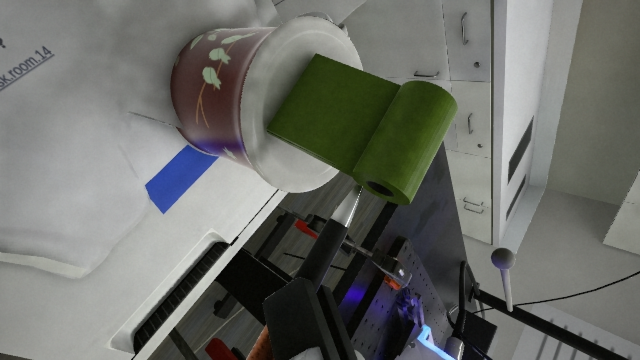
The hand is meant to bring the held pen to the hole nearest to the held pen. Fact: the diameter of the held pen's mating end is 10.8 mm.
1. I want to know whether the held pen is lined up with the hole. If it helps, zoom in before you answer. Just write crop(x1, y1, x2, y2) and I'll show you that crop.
crop(330, 150, 440, 260)
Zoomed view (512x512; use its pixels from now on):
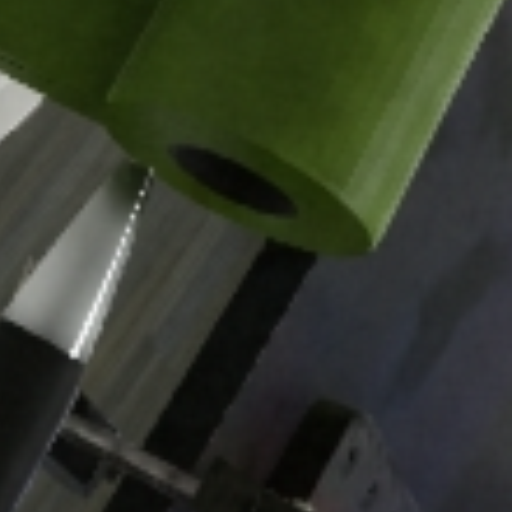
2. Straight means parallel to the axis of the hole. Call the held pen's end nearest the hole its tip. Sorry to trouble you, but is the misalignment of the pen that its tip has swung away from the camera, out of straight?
No
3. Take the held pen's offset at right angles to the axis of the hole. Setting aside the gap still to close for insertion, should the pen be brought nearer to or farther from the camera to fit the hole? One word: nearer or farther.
nearer
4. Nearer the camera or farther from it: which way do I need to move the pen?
Nearer the camera.
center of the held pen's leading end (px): (138, 167)
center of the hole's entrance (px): (231, 180)
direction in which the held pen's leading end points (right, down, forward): [0.50, -0.86, 0.13]
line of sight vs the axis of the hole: 74.6°
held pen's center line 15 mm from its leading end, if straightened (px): (63, 302)
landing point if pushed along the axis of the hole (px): (147, 152)
